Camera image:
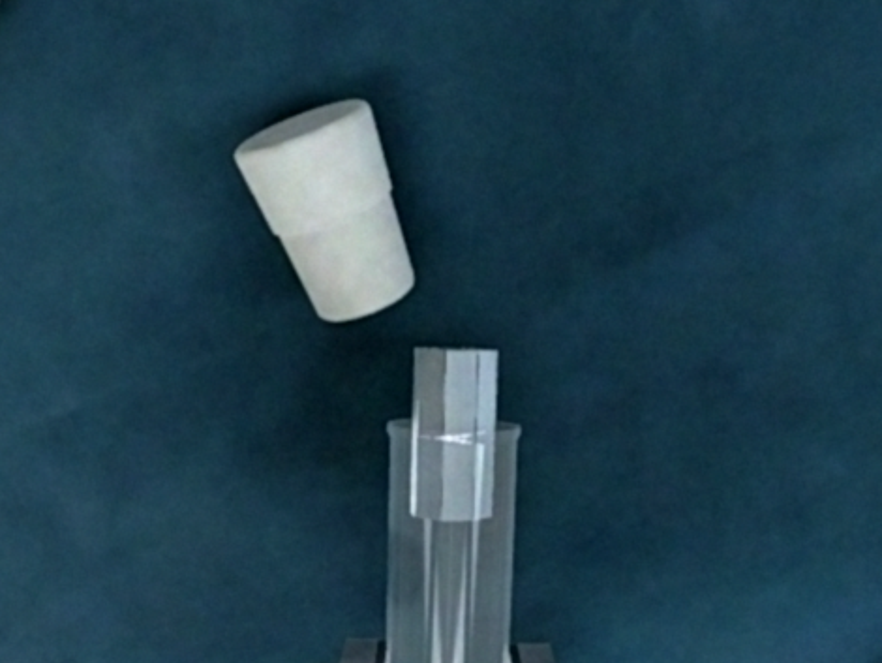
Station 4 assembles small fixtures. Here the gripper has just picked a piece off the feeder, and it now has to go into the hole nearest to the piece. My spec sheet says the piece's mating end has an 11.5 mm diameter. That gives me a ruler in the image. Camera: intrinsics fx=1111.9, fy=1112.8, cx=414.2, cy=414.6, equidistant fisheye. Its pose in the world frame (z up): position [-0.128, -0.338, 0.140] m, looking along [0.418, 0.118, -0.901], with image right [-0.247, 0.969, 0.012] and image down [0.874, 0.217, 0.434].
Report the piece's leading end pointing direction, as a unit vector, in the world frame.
[-0.91, -0.20, -0.35]

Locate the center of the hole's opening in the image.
(367, 298)

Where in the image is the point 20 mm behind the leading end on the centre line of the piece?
(452, 484)

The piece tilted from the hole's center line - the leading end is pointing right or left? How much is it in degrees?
22° right

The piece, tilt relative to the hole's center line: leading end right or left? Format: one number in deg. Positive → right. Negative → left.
+22

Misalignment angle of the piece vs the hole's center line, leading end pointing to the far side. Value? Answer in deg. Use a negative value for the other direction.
+20

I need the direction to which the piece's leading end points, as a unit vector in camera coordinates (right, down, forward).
[0.02, -1.00, -0.09]

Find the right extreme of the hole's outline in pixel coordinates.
(409, 282)

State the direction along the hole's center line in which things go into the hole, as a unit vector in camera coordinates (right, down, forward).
[-0.33, -0.85, -0.42]

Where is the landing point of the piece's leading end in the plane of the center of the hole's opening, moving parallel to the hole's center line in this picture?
(429, 277)

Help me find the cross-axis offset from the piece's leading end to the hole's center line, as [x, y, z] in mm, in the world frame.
[5.2, -7.9, 0.0]

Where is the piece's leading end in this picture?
(455, 349)
